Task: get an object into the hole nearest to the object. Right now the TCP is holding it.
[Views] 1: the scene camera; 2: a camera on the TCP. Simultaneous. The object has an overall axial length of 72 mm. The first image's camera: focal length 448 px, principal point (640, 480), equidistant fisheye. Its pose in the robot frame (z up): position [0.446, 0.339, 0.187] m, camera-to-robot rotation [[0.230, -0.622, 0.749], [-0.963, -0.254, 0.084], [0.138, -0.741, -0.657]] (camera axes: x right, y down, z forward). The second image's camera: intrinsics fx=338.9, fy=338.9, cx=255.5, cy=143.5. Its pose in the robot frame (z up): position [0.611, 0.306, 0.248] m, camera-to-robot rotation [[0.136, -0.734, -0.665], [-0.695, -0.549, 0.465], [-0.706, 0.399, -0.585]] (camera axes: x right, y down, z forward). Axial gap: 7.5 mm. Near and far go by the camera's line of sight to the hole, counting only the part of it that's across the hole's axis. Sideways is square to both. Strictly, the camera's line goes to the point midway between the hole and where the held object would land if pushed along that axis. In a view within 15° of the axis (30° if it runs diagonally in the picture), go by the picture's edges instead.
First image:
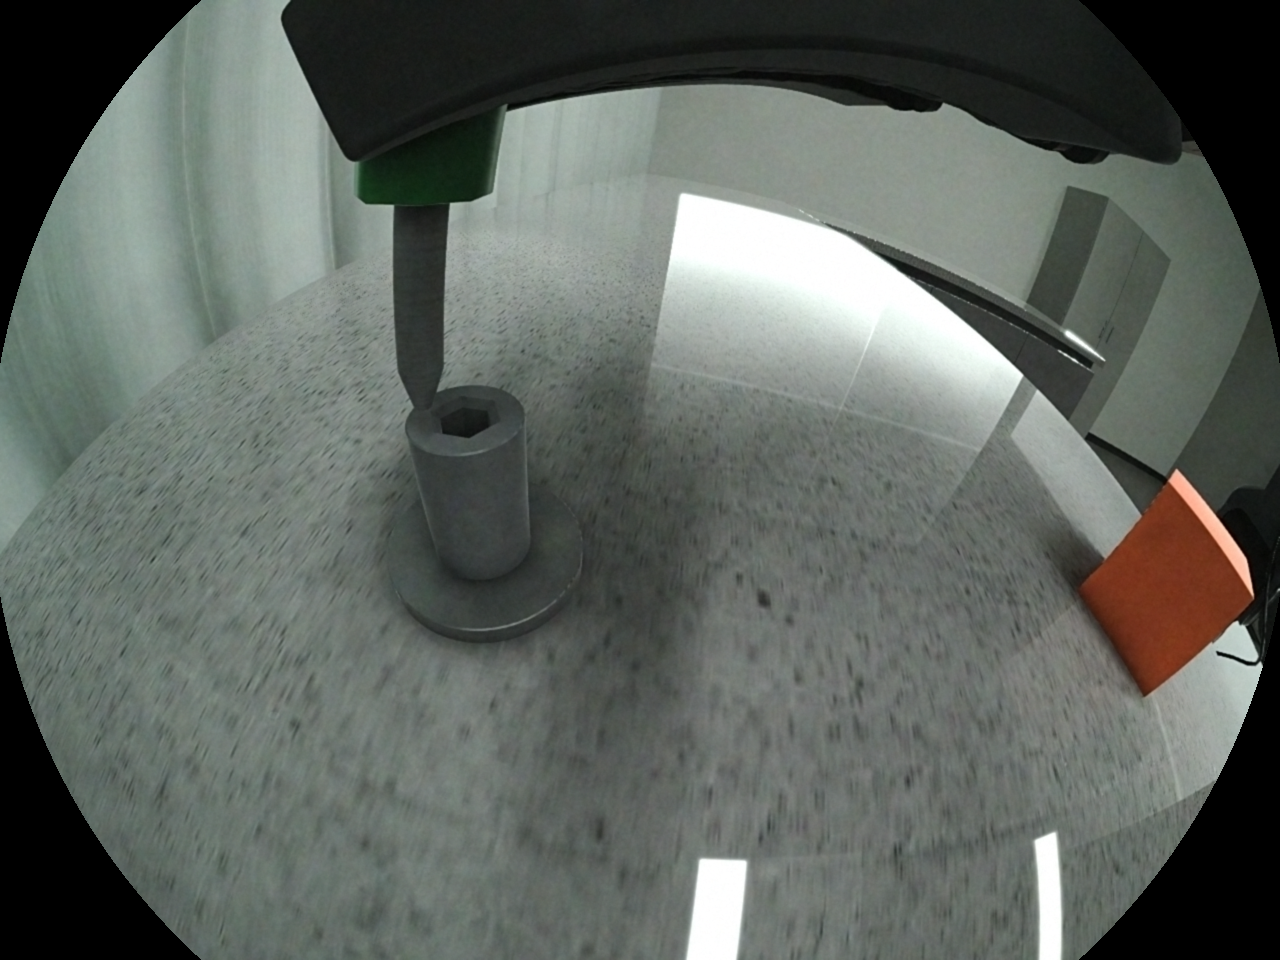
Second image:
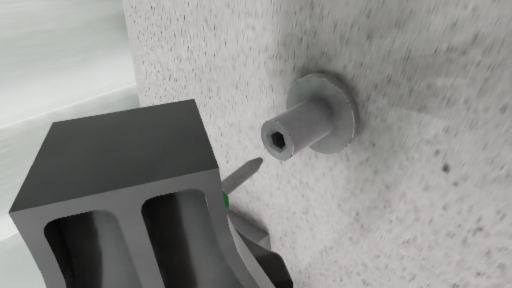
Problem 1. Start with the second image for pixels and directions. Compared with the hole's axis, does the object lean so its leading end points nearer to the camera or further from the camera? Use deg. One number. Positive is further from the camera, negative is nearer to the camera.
3
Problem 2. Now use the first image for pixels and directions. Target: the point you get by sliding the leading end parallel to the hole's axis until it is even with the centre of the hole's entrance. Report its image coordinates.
(430, 444)
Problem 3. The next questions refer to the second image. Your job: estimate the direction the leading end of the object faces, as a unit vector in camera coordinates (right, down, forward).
[0.63, -0.46, 0.62]
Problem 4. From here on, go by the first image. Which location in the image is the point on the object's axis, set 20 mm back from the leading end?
(418, 282)
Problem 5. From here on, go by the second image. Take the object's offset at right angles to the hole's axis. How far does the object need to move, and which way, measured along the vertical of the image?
4.2 mm toward the top
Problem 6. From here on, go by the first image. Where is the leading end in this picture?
(423, 406)
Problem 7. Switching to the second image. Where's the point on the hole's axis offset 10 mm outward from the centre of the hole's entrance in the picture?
(262, 149)
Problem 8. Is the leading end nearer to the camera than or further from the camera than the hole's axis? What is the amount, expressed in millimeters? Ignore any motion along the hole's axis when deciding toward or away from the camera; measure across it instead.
8.6 mm further
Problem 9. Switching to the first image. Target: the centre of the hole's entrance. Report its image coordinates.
(464, 415)
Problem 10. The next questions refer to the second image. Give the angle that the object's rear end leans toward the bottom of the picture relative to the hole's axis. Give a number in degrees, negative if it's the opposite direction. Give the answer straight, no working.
5
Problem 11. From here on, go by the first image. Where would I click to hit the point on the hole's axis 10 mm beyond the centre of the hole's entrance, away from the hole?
(459, 365)
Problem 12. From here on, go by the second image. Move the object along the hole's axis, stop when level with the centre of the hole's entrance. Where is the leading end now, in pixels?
(271, 153)
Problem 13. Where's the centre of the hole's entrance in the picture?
(276, 140)
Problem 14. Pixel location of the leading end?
(261, 159)
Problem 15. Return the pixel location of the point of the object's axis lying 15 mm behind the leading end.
(241, 174)
